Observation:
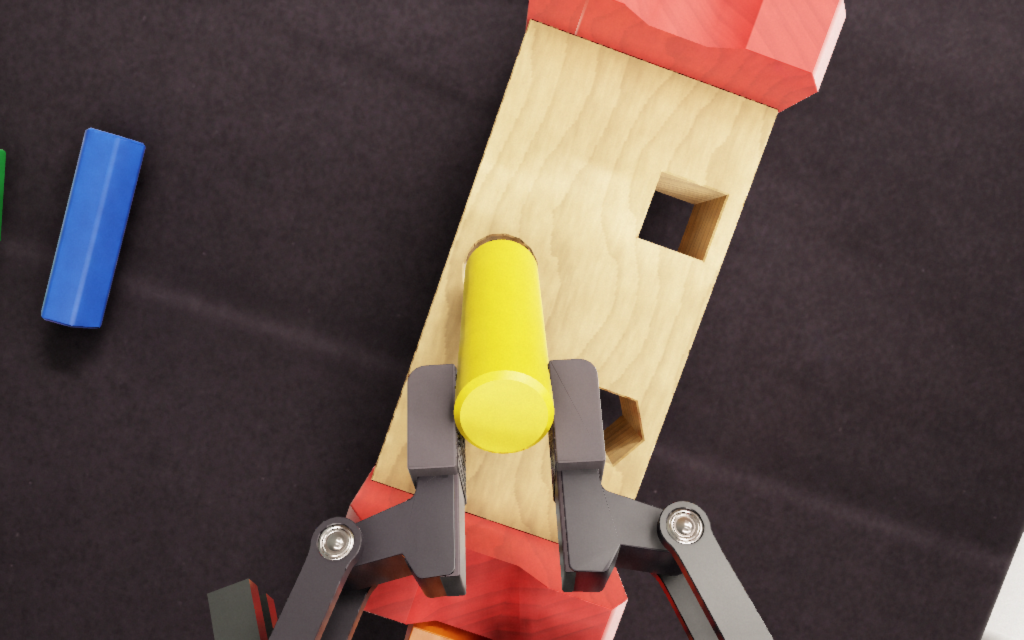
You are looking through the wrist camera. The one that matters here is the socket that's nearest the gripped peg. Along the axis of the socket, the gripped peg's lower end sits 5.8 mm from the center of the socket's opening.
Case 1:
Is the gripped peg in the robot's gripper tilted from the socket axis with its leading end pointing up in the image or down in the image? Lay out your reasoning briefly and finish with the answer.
Leading end at (501, 271)
50 mm back along its center line: (503, 402)
If it were straight, that would be at (502, 275)
The difference has a component of 129.5 px down in the image
At about 6.43 px/mm, that's 129.5 / 6.43 = 20.1 mm
Its tail end leans asin(20.1 / 50) = 24° that way, so its leading end points up in the image
Answer: Up

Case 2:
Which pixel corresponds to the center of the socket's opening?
(500, 272)

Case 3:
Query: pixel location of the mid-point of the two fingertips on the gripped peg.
(504, 391)

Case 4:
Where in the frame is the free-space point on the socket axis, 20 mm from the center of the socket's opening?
(500, 273)

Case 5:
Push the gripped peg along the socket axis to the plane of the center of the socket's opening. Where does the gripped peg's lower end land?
(501, 271)

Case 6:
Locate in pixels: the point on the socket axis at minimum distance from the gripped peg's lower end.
(500, 272)
